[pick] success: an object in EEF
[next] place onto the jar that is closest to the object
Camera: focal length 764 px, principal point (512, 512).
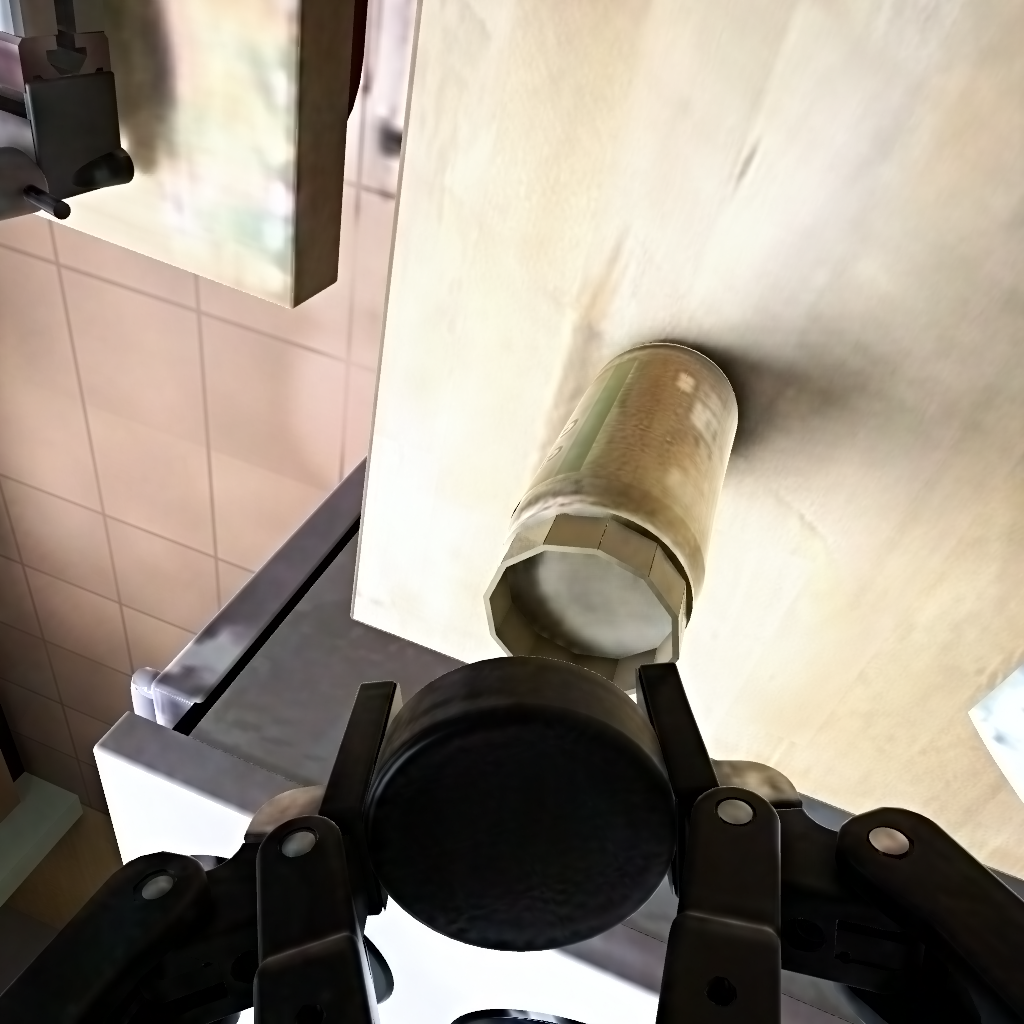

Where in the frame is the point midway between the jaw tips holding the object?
(521, 706)
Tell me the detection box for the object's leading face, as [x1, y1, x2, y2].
[378, 652, 662, 883]
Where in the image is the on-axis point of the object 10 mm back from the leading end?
(520, 817)
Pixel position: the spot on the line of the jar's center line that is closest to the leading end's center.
(523, 778)
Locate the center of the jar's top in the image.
(578, 627)
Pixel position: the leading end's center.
(520, 775)
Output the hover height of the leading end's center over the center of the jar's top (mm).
39.1
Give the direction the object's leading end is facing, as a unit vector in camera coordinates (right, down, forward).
[0.01, -0.35, 0.94]
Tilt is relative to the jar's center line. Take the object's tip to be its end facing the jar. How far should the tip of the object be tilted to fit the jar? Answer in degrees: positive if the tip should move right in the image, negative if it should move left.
+14°
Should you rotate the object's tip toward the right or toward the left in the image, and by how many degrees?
Toward the right, 14°
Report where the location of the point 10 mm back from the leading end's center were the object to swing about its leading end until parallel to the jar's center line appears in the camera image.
(501, 826)
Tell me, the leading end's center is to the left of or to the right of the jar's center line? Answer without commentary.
Left
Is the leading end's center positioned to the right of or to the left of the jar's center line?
Left
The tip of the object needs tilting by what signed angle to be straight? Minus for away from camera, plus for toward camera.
+18°
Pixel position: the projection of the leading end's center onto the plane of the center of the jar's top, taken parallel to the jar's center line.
(575, 625)
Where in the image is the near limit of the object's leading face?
(552, 654)
